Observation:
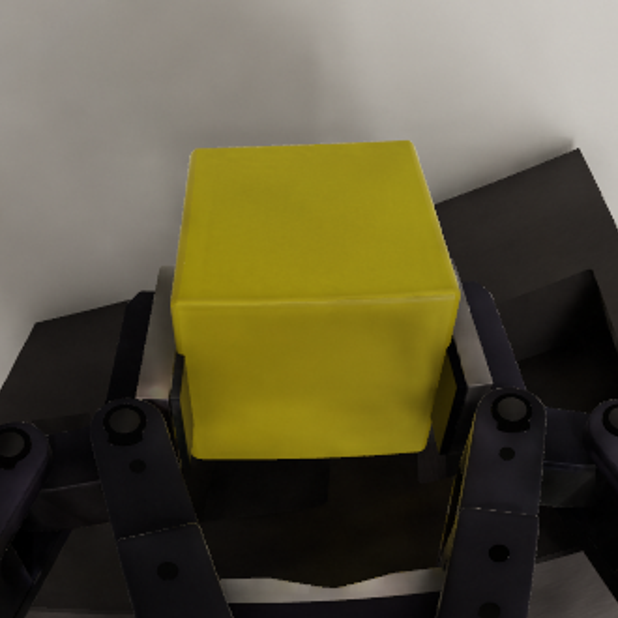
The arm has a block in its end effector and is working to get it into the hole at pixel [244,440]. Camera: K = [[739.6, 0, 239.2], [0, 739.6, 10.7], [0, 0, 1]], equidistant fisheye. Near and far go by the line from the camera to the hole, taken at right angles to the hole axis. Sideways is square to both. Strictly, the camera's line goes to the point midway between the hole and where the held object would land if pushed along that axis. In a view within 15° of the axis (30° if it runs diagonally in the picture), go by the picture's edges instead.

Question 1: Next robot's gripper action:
Tilt the block's rear end 20 deg left and 17 deg to the far side, pivoting on its leading end. Twist it 6 deg clockwise, as seen from its rear end. Shift the block 21.9 mm left and 16.9 mm to the far side. Then push it straight in.
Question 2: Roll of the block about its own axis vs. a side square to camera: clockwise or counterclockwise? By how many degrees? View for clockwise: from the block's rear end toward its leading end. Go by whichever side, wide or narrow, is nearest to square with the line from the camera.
Counterclockwise, 4 deg
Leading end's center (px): (305, 375)
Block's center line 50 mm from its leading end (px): (309, 212)
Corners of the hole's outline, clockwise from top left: (181, 388), (338, 352), (327, 504), (142, 527)
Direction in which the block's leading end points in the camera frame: [0.04, 0.92, 0.39]
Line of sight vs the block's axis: 39 deg
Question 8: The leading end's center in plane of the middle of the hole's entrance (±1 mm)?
No
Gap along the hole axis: 21.8 mm
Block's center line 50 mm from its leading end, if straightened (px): (201, 218)
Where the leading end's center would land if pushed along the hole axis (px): (340, 427)
